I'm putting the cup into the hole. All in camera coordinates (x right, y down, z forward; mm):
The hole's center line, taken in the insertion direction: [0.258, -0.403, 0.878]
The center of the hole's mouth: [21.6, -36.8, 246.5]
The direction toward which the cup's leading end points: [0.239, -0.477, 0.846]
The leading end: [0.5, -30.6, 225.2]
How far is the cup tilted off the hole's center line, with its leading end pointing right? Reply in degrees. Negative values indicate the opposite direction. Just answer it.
-1
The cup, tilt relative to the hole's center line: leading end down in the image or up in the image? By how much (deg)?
up, 5°
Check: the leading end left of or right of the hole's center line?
left
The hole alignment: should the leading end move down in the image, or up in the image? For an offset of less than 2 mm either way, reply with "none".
down
